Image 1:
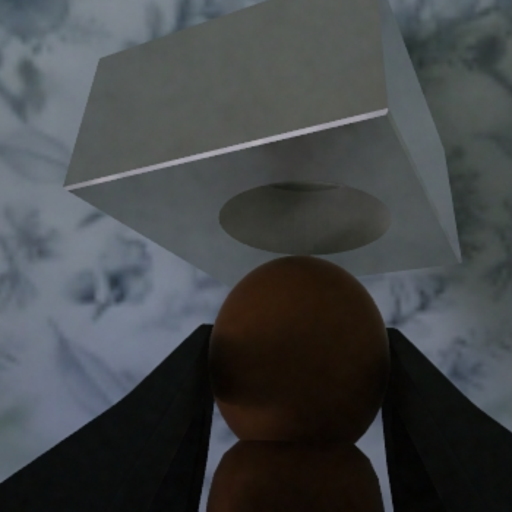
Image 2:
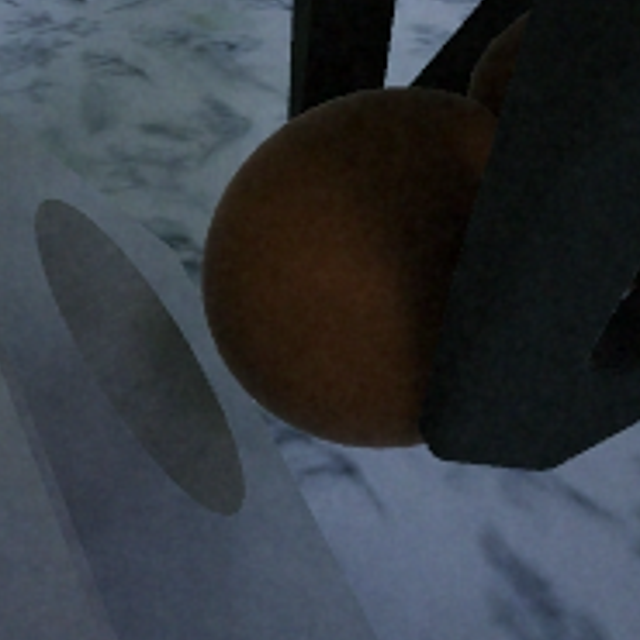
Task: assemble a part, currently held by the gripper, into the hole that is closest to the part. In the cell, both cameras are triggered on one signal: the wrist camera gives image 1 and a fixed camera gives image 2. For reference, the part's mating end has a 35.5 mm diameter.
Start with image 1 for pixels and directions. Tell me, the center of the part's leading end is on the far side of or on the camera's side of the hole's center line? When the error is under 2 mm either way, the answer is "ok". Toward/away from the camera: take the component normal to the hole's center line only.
Far side
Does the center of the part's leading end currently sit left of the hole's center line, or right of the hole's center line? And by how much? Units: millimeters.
Left, 0.7 mm
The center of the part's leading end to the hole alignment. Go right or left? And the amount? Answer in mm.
Right, 0.7 mm
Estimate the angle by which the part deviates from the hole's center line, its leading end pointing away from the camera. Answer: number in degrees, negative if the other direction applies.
-3
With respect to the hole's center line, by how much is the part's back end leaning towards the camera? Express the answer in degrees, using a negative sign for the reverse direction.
-3
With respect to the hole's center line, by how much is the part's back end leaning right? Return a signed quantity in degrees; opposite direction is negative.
-1
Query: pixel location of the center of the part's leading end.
(301, 259)
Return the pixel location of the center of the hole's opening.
(304, 223)
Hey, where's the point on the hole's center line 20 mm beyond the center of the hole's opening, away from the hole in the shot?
(304, 318)
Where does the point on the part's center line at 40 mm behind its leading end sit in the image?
(296, 473)
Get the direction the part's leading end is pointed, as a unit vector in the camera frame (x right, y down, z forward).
[0.03, -0.88, 0.48]
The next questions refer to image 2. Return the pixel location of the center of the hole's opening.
(145, 348)
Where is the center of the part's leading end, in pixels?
(223, 357)
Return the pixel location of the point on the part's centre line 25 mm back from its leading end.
(435, 238)
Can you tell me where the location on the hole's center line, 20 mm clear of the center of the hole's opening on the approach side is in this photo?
(312, 243)
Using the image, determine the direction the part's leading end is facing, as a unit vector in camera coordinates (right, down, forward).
[-0.86, 0.50, 0.08]
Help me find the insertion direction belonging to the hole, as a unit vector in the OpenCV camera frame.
[-0.83, 0.54, 0.11]
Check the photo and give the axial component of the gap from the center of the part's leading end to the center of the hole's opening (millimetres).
5.6 mm
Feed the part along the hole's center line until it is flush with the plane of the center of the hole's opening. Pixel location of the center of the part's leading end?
(179, 385)
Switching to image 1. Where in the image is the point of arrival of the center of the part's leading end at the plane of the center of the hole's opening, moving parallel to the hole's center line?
(301, 235)
